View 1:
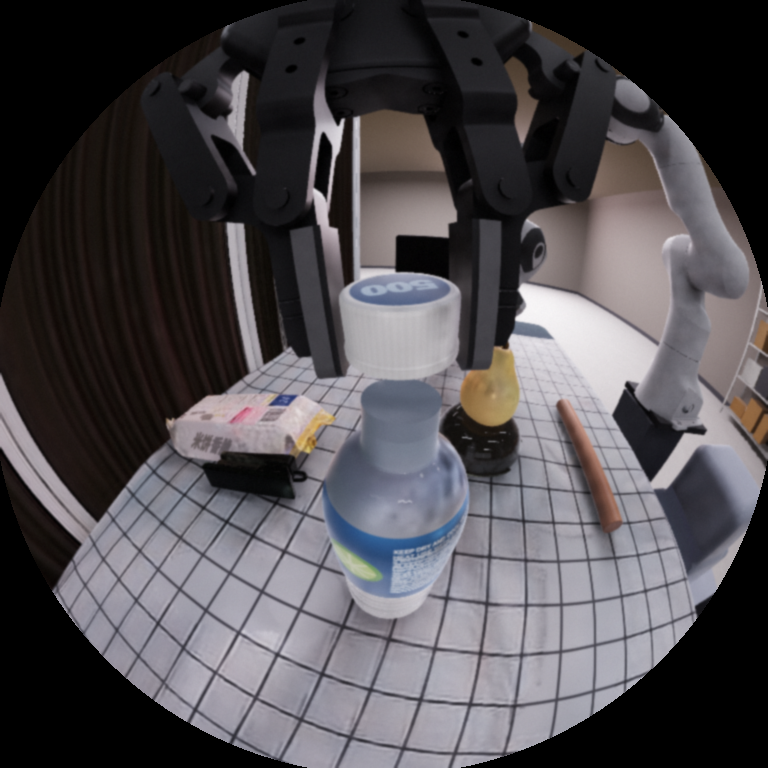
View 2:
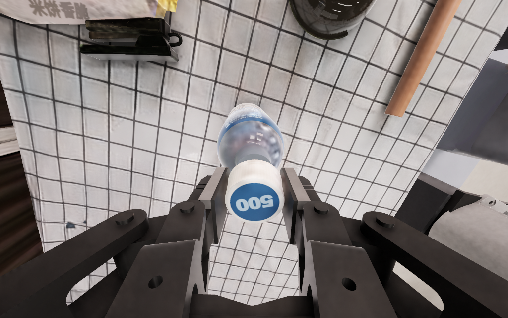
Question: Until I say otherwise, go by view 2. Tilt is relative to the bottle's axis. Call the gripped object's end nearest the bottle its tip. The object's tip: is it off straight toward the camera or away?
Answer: Toward, by 7°.
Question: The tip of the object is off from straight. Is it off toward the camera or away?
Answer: toward
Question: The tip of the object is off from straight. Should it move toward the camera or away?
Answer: away
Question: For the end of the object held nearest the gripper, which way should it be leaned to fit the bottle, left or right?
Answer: right
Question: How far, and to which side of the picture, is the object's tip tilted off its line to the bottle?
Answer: 5° to the right
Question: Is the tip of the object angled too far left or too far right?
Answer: Too far right
